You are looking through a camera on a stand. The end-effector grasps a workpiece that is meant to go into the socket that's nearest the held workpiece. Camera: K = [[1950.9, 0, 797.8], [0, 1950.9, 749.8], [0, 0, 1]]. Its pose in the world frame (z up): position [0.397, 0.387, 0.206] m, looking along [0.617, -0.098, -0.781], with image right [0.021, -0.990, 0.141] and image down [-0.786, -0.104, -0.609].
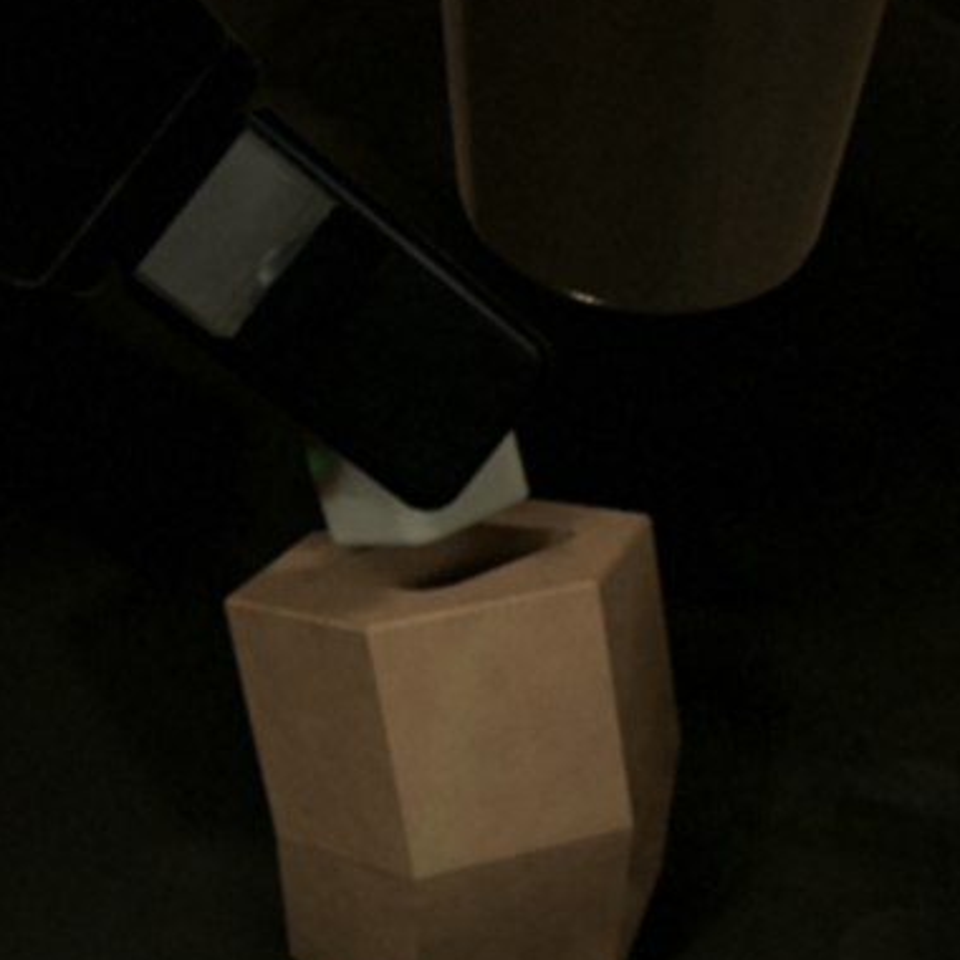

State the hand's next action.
Swing the workpiece's rear end 5 degrees right, pivoting on its leading end. Then push it straight in.
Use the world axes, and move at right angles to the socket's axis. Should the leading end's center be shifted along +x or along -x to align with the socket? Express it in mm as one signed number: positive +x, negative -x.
-1.5
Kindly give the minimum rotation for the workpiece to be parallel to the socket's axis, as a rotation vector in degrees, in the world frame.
[4, 0, -2]
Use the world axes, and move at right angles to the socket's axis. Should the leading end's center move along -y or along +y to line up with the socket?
-y
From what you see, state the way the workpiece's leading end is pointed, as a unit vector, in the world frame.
[-0.48, -0.31, -0.82]
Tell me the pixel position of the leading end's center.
[432, 522]
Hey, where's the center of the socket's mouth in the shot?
[443, 554]
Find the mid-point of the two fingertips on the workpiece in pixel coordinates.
[479, 421]
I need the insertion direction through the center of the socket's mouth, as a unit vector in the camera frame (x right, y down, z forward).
[0.10, 0.92, 0.38]
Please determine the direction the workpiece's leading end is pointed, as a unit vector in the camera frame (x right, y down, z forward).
[0.19, 0.91, 0.38]
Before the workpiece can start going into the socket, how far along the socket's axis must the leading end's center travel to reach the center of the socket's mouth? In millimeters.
3.2 mm
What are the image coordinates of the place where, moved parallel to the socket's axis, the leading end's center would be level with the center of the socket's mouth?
[437, 550]
